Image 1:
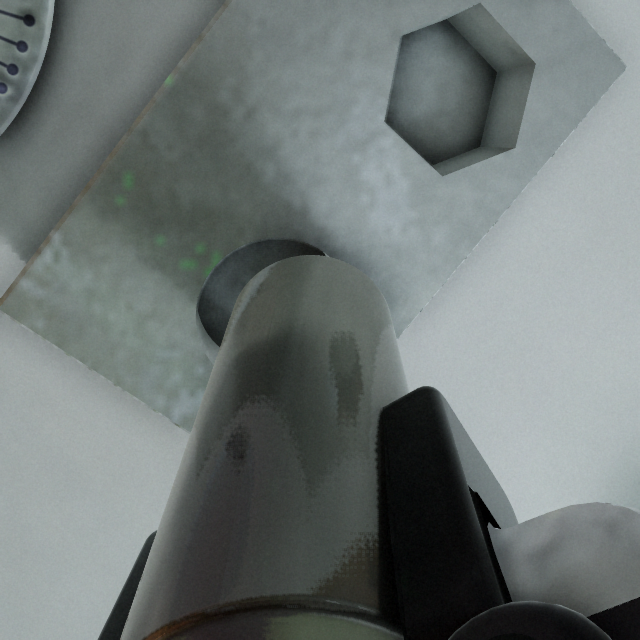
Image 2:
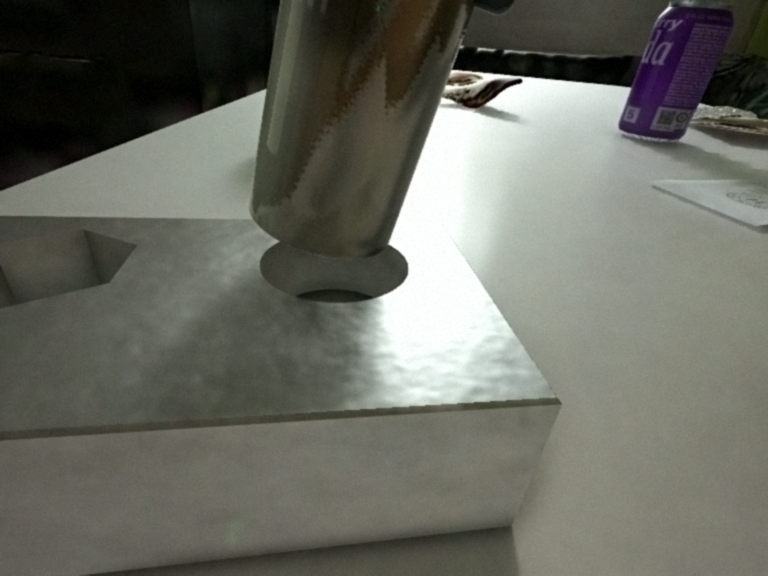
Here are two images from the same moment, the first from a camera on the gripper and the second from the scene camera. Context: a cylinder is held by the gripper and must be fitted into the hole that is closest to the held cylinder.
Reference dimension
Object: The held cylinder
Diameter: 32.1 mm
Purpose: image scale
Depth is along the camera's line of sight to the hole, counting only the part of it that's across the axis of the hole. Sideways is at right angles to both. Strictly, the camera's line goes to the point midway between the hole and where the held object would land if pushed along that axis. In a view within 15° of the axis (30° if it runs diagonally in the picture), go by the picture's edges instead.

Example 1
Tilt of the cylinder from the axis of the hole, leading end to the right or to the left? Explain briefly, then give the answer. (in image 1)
Leading end at (311, 330)
50 mm back along its center line: (303, 494)
If it were straight, that would be at (378, 445)
The difference has a component of 89.4 px to the left
At about 7.93 px/mm, that's 89.4 / 7.93 = 11.3 mm
Its rear end leans asin(11.3 / 50) = 13° that way, so its leading end points to the right
So: Right
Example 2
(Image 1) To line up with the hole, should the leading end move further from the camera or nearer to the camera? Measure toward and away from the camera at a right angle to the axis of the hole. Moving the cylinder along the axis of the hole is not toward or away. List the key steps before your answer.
Image 1: leading end at (311, 330), hole at (277, 317)
Image 2: leading end at (321, 222), hole at (335, 262)
Let g be the gap along the axis, d the offset away from image 1's camera, and s the offset to the right in image 1
s ≈ 5.0 mm
In image 1 it looks 5.2 mm out along the axis: 0.29 g + 0.95 d - 0.06 s = 5.2
In image 2 it looks 9.0 mm out along the axis: 0.88 g + 0.44 d + 0.17 s = 9.0
Solving: g = 7.5 mm, d = 3.5 mm
So: Nearer
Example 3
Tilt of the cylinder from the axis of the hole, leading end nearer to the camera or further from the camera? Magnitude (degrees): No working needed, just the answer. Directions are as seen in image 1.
3 degrees nearer
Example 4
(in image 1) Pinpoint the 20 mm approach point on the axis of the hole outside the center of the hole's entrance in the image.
(289, 347)
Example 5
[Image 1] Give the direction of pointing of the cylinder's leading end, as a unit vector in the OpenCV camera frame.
[0.01, -0.40, 0.91]
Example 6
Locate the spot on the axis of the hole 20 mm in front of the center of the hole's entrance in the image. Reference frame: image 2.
(337, 175)
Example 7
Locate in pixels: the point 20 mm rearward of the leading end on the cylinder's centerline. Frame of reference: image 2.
(344, 135)
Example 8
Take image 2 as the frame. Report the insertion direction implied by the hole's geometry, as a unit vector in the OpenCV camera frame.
[-0.08, 0.85, 0.52]
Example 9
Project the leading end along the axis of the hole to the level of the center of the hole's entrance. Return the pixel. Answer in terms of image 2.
(321, 251)
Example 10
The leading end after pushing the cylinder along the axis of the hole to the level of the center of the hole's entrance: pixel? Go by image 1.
(305, 320)
